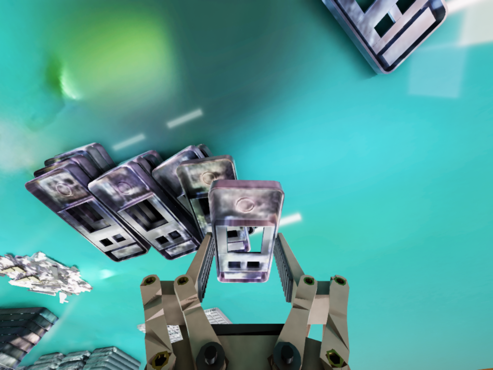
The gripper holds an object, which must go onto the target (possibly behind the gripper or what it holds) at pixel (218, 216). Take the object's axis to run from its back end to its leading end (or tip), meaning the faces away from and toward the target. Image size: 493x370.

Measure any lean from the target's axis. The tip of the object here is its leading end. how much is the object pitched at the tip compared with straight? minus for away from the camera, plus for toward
+4°
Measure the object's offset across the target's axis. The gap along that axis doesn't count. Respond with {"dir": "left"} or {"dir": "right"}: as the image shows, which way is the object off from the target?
{"dir": "right"}
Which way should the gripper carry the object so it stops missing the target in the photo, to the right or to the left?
It should carry it to the left.
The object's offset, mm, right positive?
28.4 mm
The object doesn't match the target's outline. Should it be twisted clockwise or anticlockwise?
anticlockwise
